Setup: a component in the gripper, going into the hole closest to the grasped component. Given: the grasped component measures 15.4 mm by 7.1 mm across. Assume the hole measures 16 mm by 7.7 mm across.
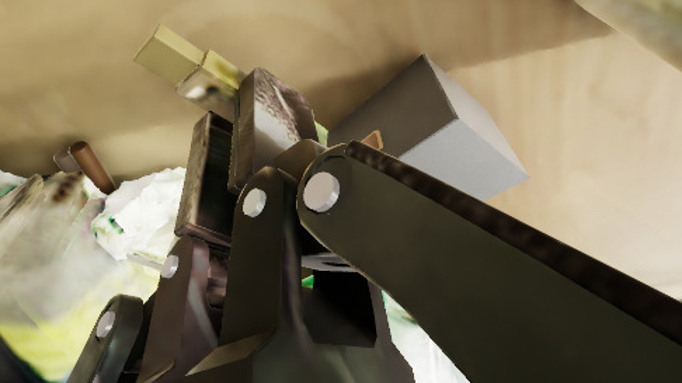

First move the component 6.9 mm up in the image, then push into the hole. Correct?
Not yet. Swing the component's rear end 7 degrees away from the camera, pivoting on its leading end. Roll it 13 degrees counterclockwise, as seen from its rear end. Then make that move, and push it straight in.
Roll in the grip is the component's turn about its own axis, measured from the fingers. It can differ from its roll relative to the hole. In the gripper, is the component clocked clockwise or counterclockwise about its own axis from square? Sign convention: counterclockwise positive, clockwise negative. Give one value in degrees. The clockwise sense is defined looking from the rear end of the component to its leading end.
-15
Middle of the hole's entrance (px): (360, 152)
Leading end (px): (309, 145)
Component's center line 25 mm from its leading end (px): (248, 107)
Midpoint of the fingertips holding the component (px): (252, 107)
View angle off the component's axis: 55 degrees
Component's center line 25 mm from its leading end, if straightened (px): (244, 107)
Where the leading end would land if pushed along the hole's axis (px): (349, 169)
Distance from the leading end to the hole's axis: 6.9 mm
